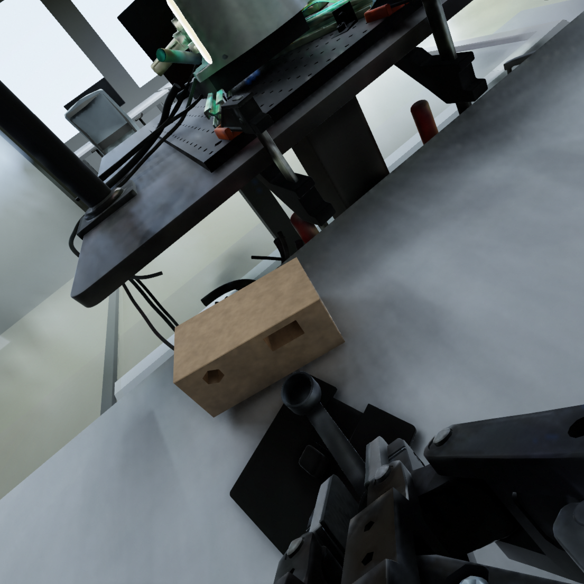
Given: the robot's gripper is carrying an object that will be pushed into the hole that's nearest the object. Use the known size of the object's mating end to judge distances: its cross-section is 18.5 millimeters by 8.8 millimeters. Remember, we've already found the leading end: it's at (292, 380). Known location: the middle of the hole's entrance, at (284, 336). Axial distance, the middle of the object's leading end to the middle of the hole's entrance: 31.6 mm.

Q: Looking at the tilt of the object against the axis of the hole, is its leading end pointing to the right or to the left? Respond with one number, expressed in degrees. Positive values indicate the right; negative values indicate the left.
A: -13.2
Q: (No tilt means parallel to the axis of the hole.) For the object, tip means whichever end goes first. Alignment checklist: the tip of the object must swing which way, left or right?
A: right
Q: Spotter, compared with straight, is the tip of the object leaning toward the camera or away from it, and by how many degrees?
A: Away from the camera, 4.1°
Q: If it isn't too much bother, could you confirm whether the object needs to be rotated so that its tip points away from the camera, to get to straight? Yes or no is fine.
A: No
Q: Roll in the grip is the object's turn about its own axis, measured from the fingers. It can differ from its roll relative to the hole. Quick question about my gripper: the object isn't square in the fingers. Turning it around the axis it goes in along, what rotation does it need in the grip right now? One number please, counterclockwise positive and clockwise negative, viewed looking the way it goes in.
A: 5.2°
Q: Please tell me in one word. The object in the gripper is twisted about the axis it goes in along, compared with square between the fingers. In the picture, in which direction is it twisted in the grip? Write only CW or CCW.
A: CW
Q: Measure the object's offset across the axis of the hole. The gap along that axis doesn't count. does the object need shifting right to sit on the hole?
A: yes
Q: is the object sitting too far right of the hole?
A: no
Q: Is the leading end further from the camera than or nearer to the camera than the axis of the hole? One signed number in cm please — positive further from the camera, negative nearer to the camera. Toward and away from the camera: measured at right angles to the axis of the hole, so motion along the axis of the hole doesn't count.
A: 0.06
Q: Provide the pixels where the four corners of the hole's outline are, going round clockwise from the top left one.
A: (262, 339), (295, 319), (304, 333), (272, 351)
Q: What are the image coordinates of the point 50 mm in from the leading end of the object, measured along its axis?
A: (348, 459)
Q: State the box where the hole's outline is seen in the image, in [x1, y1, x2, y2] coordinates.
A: [262, 319, 304, 351]
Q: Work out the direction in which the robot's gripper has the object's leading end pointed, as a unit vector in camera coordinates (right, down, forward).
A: [-0.45, -0.32, 0.83]
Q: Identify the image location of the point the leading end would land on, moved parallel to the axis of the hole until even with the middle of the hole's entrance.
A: (278, 339)
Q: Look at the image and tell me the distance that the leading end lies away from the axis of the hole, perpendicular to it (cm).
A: 0.38 cm
